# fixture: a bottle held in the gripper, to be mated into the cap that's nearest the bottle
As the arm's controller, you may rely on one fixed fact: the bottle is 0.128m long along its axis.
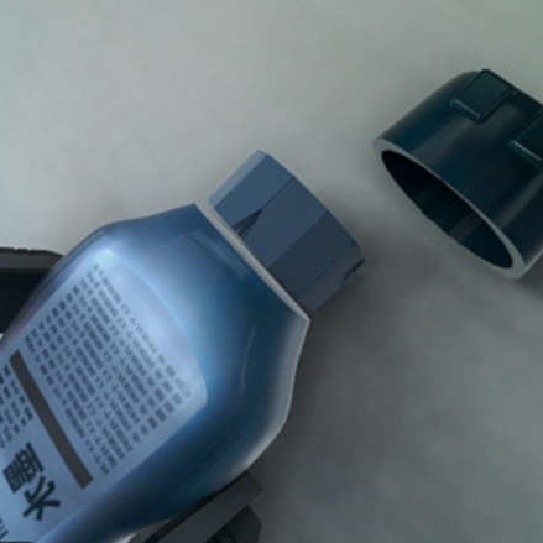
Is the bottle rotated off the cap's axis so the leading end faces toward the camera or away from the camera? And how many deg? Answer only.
4.5° away
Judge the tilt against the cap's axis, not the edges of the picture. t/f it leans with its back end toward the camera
true
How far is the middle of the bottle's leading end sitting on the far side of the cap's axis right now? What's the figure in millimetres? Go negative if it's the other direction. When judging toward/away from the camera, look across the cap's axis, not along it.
3
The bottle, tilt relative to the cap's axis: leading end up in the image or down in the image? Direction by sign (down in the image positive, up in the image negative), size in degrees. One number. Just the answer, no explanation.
1.5
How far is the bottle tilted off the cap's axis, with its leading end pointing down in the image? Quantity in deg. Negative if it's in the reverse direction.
1.5
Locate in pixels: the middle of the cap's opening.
(442, 209)
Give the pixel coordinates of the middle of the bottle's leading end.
(312, 206)
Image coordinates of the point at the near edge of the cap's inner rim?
(466, 201)
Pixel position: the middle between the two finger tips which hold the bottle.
(149, 385)
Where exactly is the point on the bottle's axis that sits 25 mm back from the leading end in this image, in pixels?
(232, 282)
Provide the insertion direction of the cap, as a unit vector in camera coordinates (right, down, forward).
[0.69, -0.70, -0.21]
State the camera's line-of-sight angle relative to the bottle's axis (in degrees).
83.7
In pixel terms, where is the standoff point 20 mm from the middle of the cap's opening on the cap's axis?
(370, 277)
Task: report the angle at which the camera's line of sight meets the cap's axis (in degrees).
78.6
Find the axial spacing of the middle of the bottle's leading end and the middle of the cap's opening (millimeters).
18
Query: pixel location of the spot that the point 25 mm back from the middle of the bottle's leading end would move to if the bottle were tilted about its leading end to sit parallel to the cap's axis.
(236, 284)
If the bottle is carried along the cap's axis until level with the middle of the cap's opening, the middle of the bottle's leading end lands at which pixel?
(371, 147)
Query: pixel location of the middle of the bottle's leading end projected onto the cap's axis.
(378, 270)
